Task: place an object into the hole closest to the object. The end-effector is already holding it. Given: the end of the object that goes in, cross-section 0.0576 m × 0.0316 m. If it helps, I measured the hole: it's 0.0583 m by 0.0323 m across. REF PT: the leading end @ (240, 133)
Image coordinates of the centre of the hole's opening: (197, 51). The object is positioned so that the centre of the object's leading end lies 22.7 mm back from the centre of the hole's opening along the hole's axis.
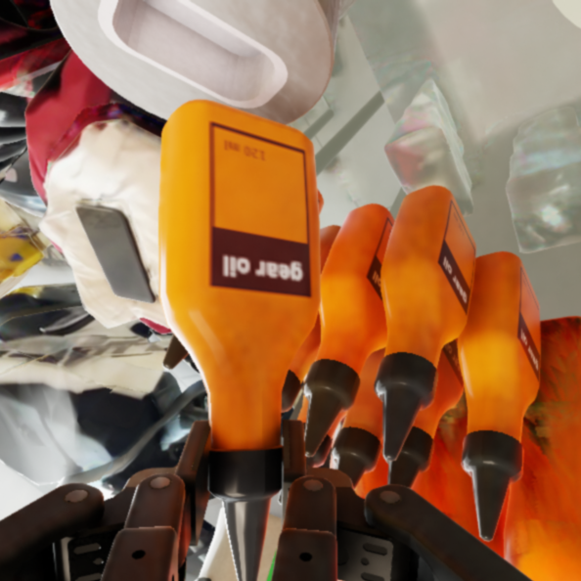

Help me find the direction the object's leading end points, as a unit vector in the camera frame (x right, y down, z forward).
[-0.04, -0.98, 0.20]
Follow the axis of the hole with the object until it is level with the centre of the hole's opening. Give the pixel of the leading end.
(249, 83)
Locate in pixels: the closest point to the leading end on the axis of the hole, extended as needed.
(185, 104)
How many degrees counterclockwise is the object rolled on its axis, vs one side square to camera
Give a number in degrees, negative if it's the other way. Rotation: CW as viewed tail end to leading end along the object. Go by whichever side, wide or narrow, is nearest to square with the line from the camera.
-27
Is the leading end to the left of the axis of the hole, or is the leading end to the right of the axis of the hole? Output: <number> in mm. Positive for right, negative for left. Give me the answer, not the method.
21.3
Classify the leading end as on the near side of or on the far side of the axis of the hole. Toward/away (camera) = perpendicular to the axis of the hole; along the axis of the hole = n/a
Far side
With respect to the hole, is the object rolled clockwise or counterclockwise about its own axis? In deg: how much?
Counterclockwise, 1°
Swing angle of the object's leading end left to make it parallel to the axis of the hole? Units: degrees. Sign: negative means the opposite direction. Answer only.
-10
